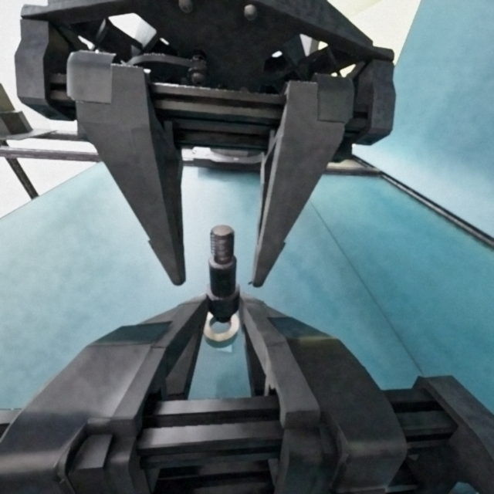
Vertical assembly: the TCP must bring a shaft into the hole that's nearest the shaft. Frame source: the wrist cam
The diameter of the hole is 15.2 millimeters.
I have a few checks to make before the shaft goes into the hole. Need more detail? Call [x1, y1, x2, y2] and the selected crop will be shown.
[170, 260, 270, 360]
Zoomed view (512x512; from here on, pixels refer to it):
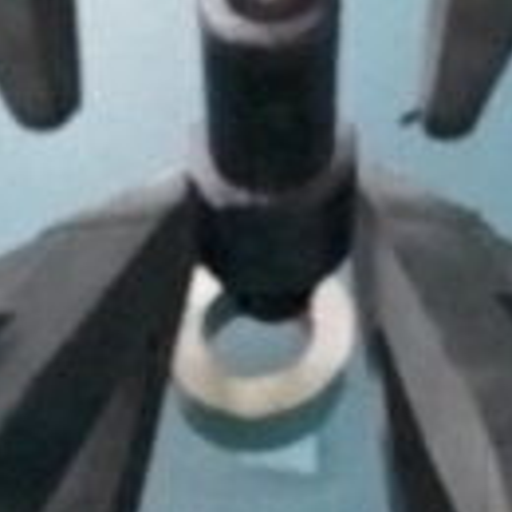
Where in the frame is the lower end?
[272, 290]
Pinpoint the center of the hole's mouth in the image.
[258, 324]
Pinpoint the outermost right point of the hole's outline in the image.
[316, 320]
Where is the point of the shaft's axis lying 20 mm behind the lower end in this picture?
[271, 184]
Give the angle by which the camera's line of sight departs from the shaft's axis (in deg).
36.3
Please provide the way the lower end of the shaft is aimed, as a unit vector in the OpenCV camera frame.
[-0.06, 0.82, 0.57]
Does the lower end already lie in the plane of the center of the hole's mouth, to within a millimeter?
no
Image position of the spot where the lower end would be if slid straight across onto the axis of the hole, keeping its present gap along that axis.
[258, 292]
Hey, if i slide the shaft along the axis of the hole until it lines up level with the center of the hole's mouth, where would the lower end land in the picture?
[272, 322]
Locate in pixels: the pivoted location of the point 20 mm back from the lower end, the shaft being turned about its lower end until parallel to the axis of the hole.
[271, 193]
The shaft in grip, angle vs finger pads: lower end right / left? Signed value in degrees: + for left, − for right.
-0.5
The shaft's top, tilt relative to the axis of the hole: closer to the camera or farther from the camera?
farther
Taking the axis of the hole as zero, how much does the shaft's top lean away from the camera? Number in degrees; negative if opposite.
3.9
